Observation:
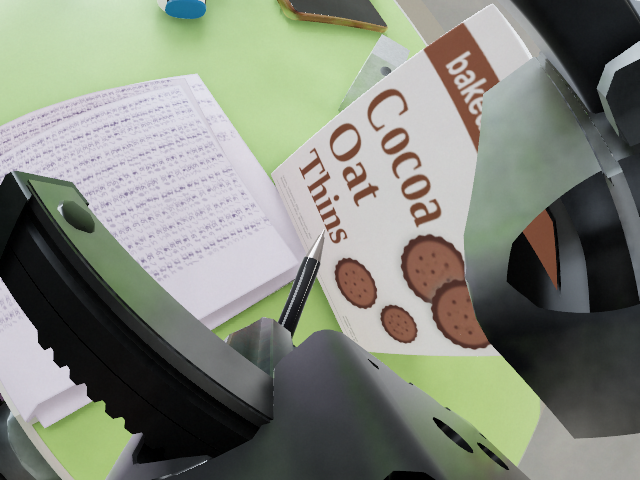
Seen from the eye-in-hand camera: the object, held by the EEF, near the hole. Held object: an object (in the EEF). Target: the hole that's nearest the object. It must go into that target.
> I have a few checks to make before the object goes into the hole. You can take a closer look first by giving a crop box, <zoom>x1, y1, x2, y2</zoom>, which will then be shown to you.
<zoom>150, 0, 480, 330</zoom>
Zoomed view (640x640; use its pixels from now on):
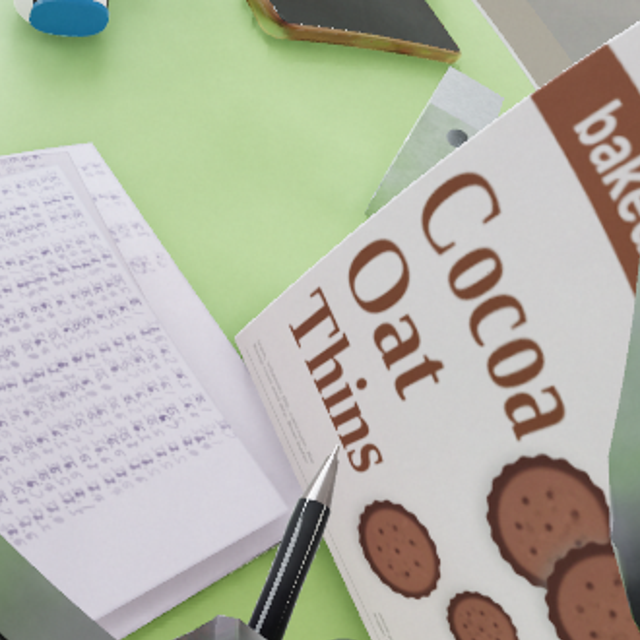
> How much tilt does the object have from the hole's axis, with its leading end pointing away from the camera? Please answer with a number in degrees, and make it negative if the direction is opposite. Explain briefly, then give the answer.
Leading end at [338, 444]
30 mm back along its center line: [291, 564]
If it were straight, that would be at [289, 563]
The difference has a component of 0.2 px towards the camera
At about 0.97 px/mm, that's 0.2 / 0.97 = 0.2 mm
Its back end leans asin(0.2 / 30) = 0° that way
Answer: 0
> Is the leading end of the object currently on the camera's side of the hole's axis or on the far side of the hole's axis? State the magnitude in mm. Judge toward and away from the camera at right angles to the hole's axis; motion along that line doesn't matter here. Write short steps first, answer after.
Leading end at [338, 444], hole at [457, 138]
Gap along the axis ≈ 150.9 mm
Pushed straight in, it lands at [469, 123]
Its miss has a component of 19.1 px towards the camera
Scale that way ≈ 2.03 px/mm
Offset = 19.1 / 2.03 = 9.4 mm
Answer: 9.4 mm to the camera's side
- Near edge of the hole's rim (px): [461, 129]
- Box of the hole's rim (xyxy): [446, 128, 468, 148]
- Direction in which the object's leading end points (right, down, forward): [0.34, -0.86, 0.39]
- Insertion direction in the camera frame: [0.35, -0.85, 0.39]
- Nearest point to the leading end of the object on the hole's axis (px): [324, 456]
